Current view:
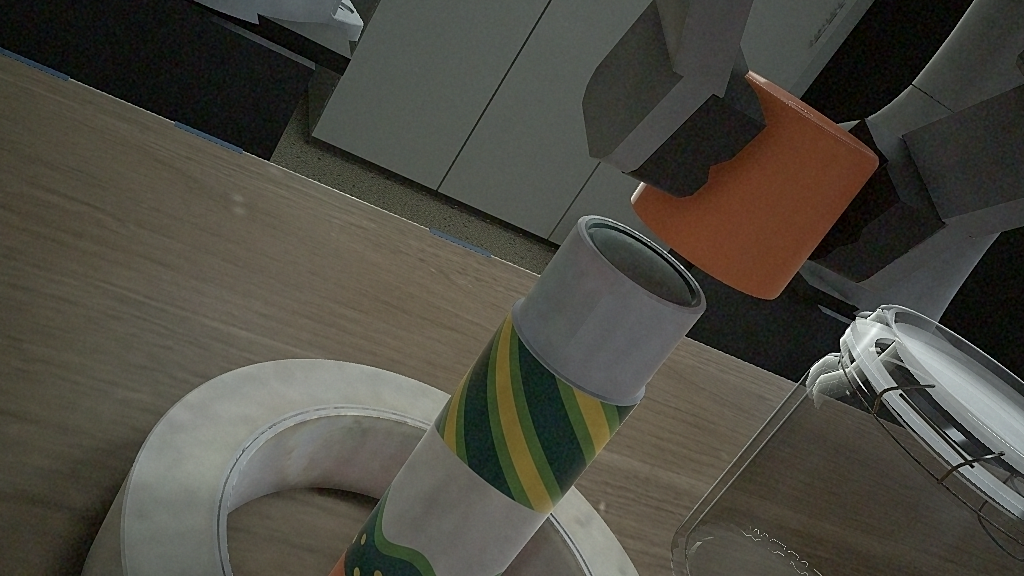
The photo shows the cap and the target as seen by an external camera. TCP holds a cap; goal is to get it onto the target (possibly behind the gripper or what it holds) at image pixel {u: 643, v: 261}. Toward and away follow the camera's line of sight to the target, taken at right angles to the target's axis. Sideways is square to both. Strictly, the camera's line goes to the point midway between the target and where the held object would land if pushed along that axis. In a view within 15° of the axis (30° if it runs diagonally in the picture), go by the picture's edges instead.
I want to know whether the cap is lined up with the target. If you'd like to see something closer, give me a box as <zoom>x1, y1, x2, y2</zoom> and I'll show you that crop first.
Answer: <zoom>480, 130, 920, 570</zoom>
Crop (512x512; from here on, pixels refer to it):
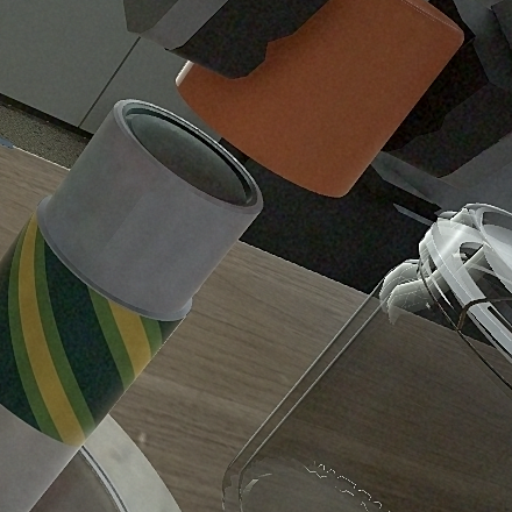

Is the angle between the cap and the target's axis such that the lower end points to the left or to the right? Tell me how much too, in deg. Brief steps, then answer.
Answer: Lower end at (260, 133)
20 mm back along its center line: (354, 4)
If it were straight, that would be at (358, 7)
The difference has a component of 5.0 px to the left
At about 8.19 px/mm, that's 5.0 / 8.19 = 0.6 mm
Its top leans asin(0.6 / 20) = 2° that way, so its lower end points to the right
Final answer: right, 2 degrees

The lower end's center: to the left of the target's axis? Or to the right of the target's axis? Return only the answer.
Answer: right

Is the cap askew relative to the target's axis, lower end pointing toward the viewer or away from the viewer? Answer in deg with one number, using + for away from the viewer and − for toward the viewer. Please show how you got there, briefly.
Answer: If it were straight, the cap would be seen about 76° from end-on
It's seen about 77° from end-on
Its top leans 77 - 76 = 1° away from the viewer, so its lower end points toward the viewer
Final answer: -1

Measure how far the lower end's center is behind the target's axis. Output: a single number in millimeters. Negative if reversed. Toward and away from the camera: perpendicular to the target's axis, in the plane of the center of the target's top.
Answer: -1.5

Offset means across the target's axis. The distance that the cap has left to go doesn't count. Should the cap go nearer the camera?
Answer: No

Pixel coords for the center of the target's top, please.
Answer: (190, 152)

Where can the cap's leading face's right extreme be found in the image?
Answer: (346, 192)

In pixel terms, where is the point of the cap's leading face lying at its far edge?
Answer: (272, 115)

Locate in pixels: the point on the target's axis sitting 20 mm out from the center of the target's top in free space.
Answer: (280, 32)

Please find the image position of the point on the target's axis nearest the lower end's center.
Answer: (226, 105)

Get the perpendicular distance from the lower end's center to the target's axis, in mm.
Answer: 6.1 mm
